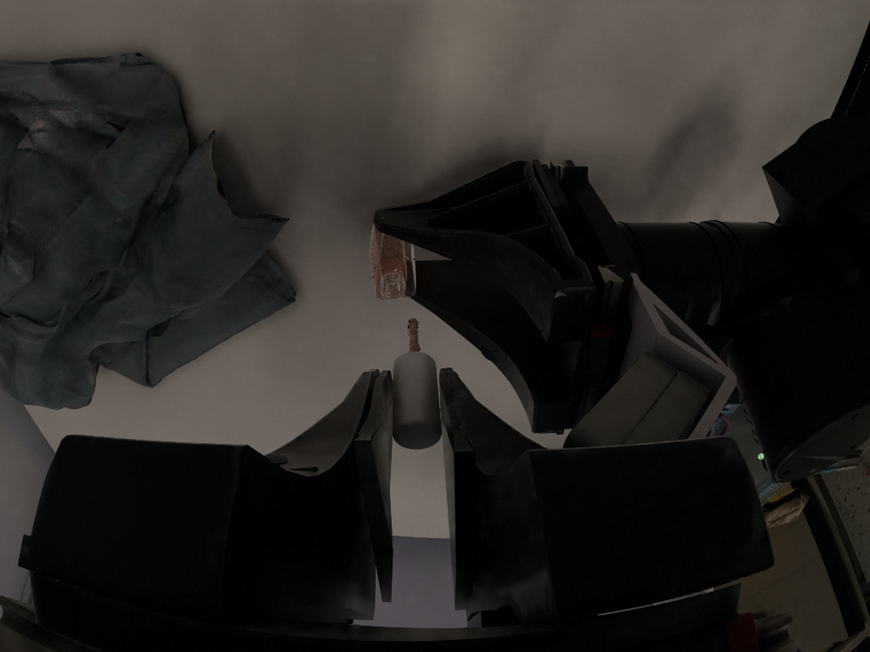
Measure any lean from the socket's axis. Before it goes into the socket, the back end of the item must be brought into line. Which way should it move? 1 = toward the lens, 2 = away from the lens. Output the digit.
2
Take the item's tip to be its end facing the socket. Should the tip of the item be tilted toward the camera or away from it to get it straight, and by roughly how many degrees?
Toward the camera, 2°
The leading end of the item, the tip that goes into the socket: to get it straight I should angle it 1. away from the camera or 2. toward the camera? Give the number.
2
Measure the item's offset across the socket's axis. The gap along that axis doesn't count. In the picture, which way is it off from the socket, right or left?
right
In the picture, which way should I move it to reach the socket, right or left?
left
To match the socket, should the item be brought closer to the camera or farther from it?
Farther
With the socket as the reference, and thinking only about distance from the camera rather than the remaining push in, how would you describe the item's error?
Closer to the camera than the target
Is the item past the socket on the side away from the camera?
No
